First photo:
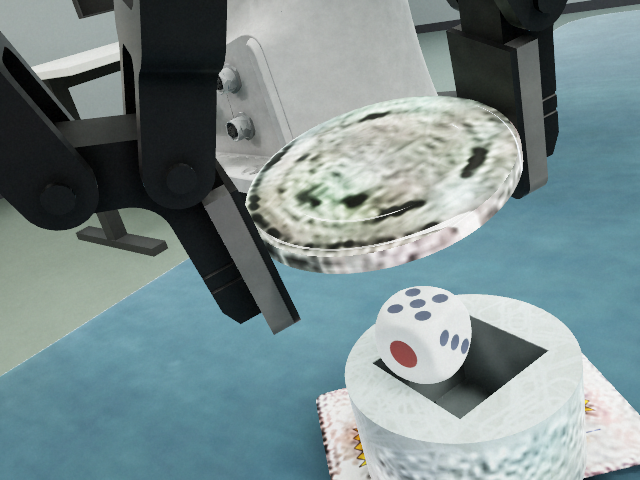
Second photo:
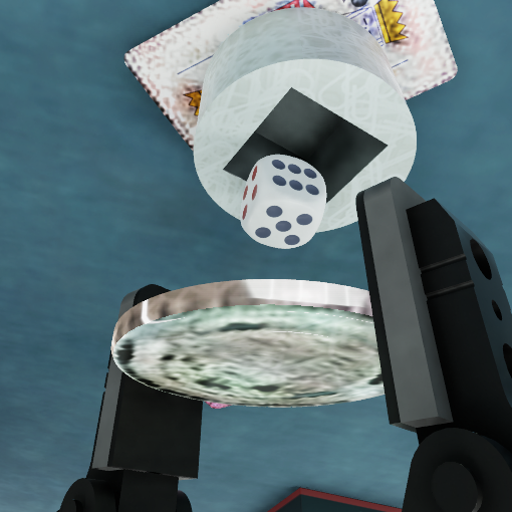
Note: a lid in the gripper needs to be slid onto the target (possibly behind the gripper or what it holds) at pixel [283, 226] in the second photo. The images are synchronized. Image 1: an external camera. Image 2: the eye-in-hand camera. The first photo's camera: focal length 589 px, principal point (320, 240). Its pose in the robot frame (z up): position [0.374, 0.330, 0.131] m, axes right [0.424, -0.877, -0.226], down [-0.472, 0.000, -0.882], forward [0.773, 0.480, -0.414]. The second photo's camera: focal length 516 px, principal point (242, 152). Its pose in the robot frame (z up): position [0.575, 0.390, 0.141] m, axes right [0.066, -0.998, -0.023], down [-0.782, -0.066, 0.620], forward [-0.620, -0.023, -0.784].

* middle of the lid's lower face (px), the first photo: (378, 178)
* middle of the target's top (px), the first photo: (417, 303)
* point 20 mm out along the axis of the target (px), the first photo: (403, 228)
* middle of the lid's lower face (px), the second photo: (271, 347)
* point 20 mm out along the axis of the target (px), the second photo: (286, 295)
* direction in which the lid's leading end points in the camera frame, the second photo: [0.03, -0.78, 0.63]
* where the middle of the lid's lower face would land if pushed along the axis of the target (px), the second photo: (268, 225)
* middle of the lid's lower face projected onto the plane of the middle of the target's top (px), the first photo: (403, 302)

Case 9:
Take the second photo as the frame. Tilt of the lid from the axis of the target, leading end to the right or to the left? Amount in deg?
right, 1°

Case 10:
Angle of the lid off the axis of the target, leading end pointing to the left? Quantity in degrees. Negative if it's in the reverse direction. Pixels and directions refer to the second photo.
-1

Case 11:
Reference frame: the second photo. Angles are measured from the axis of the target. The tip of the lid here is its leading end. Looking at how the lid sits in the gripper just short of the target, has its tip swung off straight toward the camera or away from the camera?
Its tip has swung 12° toward the camera.

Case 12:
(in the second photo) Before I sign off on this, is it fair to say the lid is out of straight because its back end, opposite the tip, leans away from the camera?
Yes

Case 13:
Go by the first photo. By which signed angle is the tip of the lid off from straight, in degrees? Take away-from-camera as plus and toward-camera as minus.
+12°

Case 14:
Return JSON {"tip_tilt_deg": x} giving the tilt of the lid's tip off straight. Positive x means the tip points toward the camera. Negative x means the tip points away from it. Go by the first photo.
{"tip_tilt_deg": -12}
